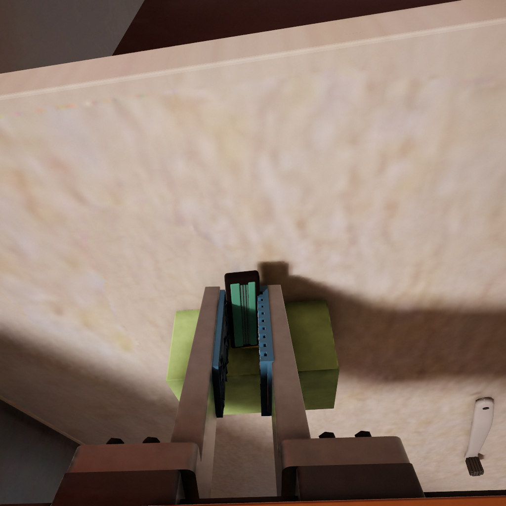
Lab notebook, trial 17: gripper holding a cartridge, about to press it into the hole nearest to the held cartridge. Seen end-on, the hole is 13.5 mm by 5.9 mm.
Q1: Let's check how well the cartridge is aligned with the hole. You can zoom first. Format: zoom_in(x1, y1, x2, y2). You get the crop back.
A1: zoom_in(180, 260, 300, 380)
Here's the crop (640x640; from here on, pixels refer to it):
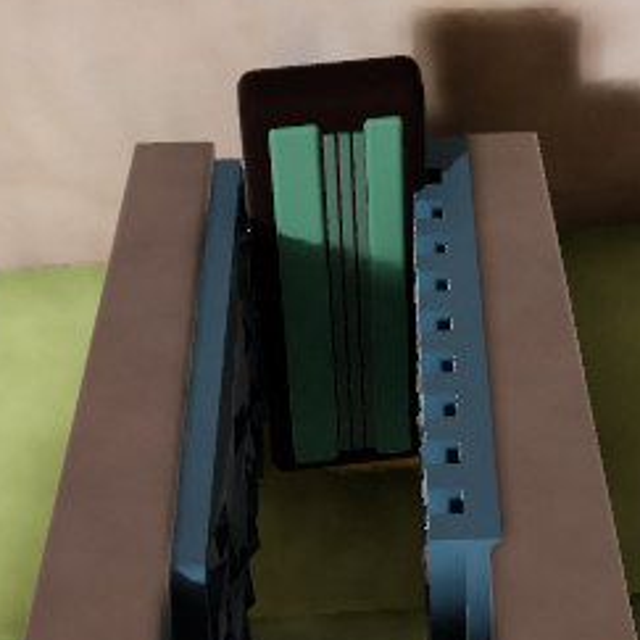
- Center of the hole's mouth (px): (400, 432)
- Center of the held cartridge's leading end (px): (349, 447)
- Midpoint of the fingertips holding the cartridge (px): (340, 272)
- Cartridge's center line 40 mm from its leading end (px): (329, 77)
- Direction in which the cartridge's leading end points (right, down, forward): [0.02, 0.77, 0.64]
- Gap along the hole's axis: 3.4 mm
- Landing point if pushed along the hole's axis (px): (354, 467)
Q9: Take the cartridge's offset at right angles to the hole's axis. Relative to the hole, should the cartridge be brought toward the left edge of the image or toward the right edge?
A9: It should be brought toward the right edge.
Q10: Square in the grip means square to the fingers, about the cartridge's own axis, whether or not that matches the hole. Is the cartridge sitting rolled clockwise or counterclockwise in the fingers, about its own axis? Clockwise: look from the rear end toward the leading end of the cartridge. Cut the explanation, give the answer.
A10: Counterclockwise
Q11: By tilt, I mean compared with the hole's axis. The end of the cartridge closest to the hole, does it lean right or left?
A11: It leans left.
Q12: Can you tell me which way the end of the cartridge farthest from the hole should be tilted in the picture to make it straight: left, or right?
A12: Left
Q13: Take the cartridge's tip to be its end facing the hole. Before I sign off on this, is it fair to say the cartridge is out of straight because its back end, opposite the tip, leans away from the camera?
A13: Yes
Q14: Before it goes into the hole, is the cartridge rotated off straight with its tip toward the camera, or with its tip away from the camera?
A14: It's rotated with its tip toward the camera.
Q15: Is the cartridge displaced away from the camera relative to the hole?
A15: No
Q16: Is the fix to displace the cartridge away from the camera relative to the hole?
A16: Yes
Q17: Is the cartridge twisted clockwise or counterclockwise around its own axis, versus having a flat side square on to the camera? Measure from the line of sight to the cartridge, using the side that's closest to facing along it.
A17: Counterclockwise
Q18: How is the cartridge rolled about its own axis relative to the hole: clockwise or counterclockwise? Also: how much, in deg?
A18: Counterclockwise, 6.5 degrees
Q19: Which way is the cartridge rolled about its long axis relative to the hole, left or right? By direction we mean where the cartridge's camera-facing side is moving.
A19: Right
